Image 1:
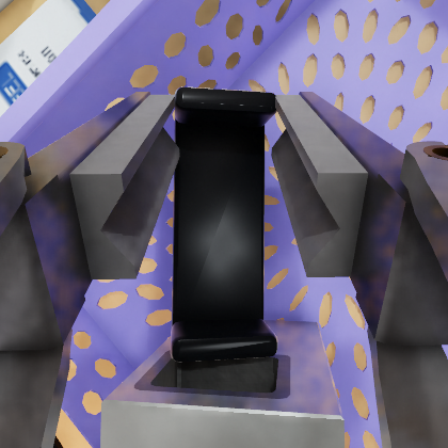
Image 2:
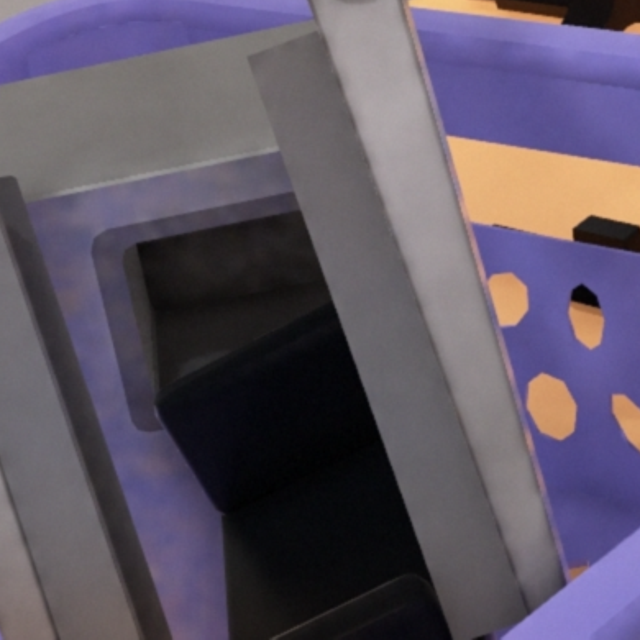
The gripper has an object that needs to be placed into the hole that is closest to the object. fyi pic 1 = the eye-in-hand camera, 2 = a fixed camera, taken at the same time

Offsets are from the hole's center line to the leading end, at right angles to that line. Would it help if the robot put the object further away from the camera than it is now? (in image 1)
No
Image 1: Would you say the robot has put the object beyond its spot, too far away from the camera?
Yes
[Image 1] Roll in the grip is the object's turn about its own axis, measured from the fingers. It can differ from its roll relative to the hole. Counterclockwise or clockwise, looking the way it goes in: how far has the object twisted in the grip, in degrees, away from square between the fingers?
counterclockwise, 8 degrees
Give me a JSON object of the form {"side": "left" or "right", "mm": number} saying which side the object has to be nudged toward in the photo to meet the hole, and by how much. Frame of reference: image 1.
{"side": "left", "mm": 1}
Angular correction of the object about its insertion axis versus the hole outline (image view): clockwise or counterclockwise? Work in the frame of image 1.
clockwise
